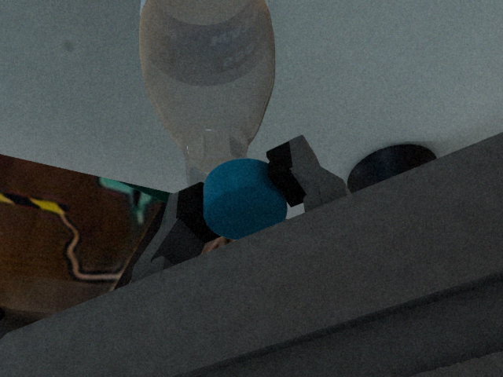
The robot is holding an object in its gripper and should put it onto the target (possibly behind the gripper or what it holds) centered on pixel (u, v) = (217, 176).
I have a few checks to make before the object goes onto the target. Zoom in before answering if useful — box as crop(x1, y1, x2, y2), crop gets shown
crop(160, 110, 340, 290)
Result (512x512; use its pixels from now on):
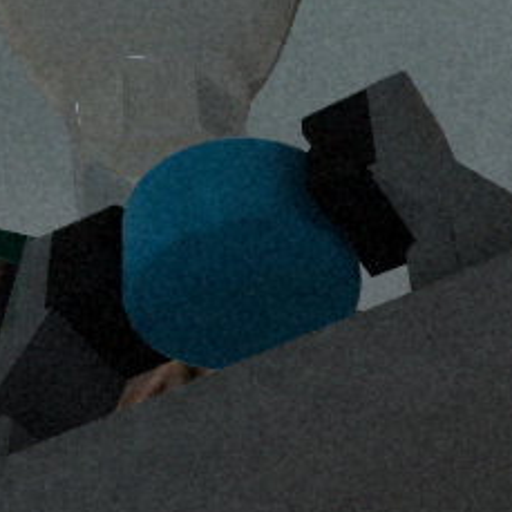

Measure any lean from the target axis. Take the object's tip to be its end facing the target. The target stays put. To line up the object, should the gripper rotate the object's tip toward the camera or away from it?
Rotate the tip 4° toward the camera.

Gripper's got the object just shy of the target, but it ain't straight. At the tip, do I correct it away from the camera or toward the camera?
Toward

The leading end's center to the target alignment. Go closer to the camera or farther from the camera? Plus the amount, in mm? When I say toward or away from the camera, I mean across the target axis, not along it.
closer, 1.6 mm

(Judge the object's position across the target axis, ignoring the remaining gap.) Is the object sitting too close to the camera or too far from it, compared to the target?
Too far

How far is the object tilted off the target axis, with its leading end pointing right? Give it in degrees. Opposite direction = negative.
2

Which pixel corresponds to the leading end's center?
(236, 217)

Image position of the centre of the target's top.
(163, 188)

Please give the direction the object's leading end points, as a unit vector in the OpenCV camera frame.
[-0.07, -0.72, 0.69]

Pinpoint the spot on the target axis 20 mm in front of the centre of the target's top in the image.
(171, 306)

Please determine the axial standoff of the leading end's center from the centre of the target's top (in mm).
5.0 mm

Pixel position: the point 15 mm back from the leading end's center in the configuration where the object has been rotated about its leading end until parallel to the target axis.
(247, 306)

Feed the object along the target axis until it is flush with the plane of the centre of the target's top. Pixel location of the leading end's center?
(233, 189)
